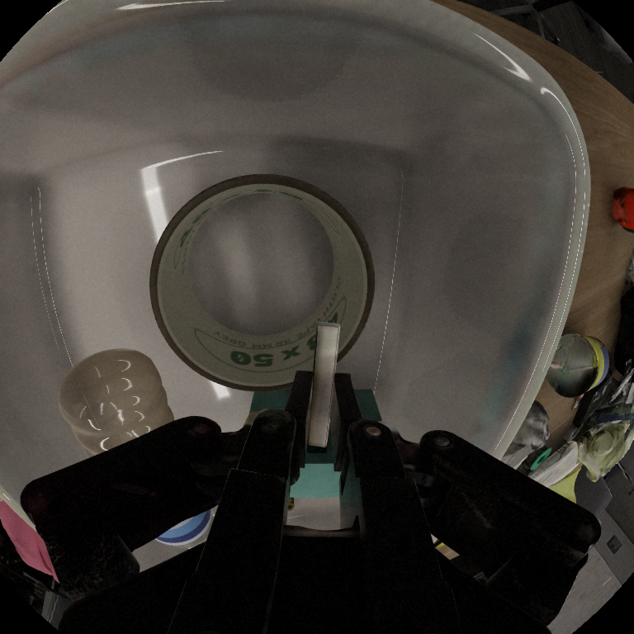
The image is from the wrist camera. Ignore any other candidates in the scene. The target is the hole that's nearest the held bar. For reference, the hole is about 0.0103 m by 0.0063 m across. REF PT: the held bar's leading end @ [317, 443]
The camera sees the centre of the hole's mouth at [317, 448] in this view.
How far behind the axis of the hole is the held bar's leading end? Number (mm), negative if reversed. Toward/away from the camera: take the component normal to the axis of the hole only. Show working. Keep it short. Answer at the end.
Leading end at [317, 443], hole at [317, 448]
Gap along the axis ≈ 5.5 mm
Pushed straight in, it lands at [316, 450]
Its miss has a component of 2.5 px toward the viewer
Scale that way ≈ 1.52 px/mm
Offset = 2.5 / 1.52 = 1.6 mm
=> -1.6
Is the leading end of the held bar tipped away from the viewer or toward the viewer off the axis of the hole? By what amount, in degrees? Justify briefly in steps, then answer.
Leading end at [317, 443]
50 mm back along its center line: [326, 346]
If it were straight, that would be at [324, 353]
The difference has a component of 8.5 px away from the viewer
At about 1.28 px/mm, that's 8.5 / 1.28 = 6.6 mm
Its rear end leans asin(6.6 / 50) = 8° that way, so its leading end points toward the viewer
=> toward, 8°
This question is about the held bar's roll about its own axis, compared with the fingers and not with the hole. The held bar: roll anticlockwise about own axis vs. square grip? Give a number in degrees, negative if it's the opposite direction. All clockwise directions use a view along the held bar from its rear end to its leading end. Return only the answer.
-6
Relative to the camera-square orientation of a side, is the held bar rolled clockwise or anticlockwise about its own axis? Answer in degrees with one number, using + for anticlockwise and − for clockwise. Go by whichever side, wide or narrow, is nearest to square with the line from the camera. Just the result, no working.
-4
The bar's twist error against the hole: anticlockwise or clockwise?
The twist error is clockwise.
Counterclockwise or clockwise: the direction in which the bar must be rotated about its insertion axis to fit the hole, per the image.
counterclockwise
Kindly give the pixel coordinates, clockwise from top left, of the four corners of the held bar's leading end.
[308, 439], [327, 441], [326, 448], [306, 445]
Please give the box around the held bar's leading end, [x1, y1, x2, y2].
[306, 439, 327, 448]
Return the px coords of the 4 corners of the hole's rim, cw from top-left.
[306, 443], [327, 443], [328, 453], [306, 453]
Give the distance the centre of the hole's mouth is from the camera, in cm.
14.2 cm
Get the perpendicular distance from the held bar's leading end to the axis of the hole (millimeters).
1.6 mm
